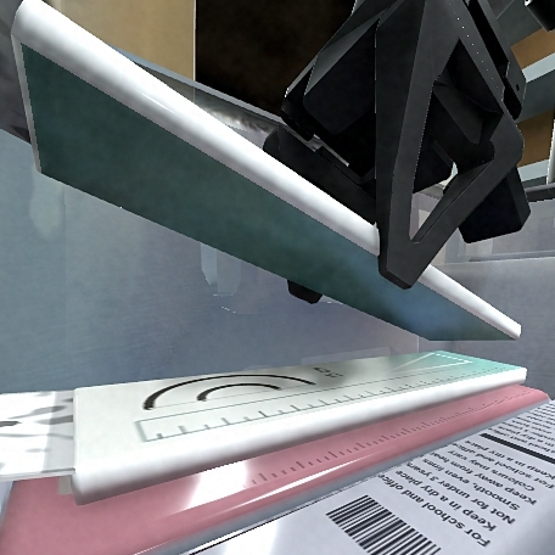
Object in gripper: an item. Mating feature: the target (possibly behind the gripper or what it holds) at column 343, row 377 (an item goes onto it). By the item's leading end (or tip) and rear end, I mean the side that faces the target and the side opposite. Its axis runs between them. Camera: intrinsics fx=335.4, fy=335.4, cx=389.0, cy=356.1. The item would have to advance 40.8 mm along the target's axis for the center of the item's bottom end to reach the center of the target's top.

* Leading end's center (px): [348, 281]
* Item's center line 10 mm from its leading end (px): [353, 259]
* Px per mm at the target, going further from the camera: 0.6
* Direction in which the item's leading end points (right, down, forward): [-0.19, 0.97, -0.14]
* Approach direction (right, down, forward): [-0.06, 0.98, 0.18]
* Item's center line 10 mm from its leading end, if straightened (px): [349, 257]
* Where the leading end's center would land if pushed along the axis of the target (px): [345, 374]
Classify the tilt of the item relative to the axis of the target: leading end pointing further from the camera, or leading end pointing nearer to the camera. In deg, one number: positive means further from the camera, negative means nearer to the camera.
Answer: -17
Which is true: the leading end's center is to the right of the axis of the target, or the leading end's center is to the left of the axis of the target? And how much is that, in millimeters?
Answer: Right, 0.6 mm
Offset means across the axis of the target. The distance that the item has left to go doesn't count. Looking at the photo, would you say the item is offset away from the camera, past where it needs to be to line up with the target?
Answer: Yes
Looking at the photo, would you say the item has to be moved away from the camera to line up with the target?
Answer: No
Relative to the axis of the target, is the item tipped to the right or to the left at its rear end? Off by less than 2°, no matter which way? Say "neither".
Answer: Right
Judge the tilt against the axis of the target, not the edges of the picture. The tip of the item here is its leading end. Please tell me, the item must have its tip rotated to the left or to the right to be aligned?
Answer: To the right.
